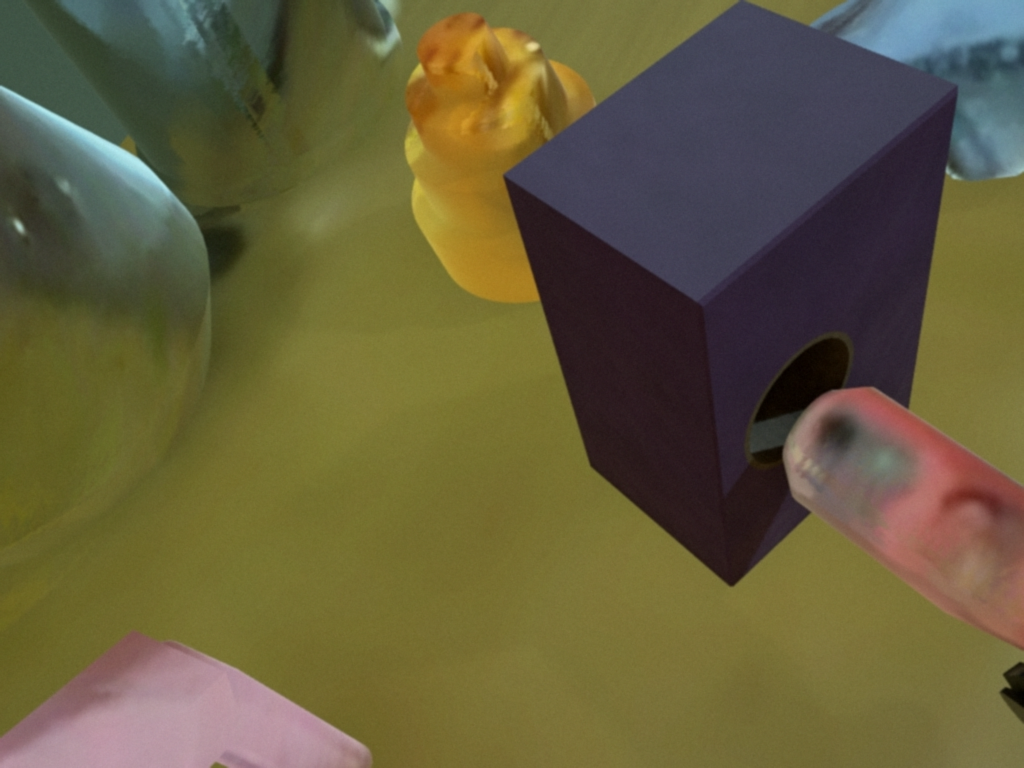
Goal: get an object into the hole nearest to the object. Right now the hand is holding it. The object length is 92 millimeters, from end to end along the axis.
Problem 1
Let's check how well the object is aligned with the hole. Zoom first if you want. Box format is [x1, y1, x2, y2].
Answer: [604, 280, 1024, 700]
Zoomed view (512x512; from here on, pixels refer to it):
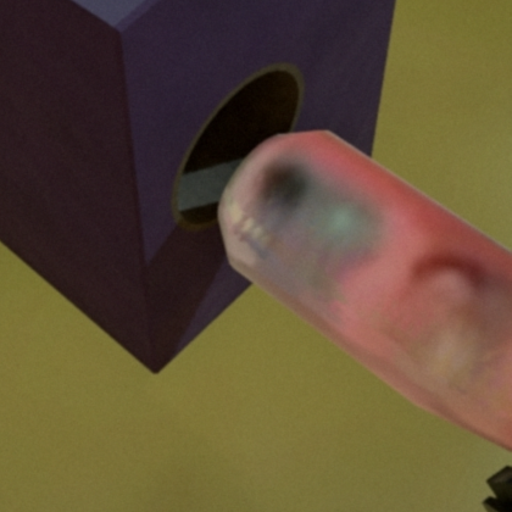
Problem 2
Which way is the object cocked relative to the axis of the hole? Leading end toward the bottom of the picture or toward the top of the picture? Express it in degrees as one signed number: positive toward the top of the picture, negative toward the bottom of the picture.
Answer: 1
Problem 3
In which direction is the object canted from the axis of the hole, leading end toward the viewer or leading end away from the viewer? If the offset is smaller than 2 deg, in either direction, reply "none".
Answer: none
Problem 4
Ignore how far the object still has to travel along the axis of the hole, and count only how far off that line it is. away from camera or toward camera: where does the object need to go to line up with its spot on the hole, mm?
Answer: toward camera, 2.8 mm
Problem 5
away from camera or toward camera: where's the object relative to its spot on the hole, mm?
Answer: away from camera, 2.8 mm
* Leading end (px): [254, 180]
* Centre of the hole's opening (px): [239, 148]
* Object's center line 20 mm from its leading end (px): [380, 271]
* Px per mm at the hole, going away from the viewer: 2.9
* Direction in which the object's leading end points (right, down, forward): [-0.60, -0.54, 0.58]
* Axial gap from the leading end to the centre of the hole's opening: 3.2 mm
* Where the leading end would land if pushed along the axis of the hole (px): [235, 167]
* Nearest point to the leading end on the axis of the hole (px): [258, 161]
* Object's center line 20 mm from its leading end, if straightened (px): [382, 269]
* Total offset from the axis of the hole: 3.8 mm
